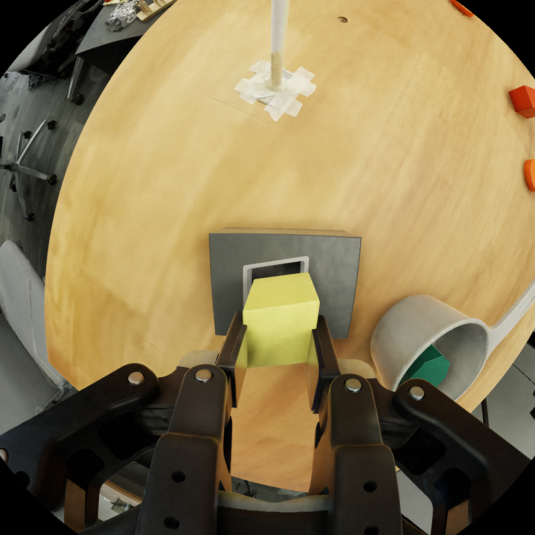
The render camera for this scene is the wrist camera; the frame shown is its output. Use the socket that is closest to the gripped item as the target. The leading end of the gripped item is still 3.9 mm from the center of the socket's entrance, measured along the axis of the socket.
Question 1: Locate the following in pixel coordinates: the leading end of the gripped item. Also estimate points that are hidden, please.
(280, 300)

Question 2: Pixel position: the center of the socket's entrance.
(274, 292)

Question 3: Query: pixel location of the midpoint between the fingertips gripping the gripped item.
(278, 331)

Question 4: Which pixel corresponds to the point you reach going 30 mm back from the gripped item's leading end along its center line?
(279, 333)

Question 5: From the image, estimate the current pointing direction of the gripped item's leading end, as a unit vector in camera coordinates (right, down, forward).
[0.06, -0.30, 0.95]

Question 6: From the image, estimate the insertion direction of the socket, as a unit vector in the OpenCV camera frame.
[0.06, -0.26, 0.97]

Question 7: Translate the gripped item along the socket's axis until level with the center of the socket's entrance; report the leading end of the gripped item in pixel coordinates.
(280, 297)

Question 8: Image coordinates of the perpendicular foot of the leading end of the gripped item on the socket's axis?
(274, 295)

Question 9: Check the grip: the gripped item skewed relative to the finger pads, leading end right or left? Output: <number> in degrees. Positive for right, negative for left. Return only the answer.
-0.1

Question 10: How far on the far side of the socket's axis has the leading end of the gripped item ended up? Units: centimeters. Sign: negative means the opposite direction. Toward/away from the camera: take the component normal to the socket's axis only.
0.29

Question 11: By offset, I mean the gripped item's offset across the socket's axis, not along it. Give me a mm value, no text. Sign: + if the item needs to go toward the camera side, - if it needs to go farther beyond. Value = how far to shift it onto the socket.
2.9

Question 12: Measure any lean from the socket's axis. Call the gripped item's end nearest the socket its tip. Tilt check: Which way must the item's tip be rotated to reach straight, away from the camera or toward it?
The tip must be rotated 2.9° away from the camera.
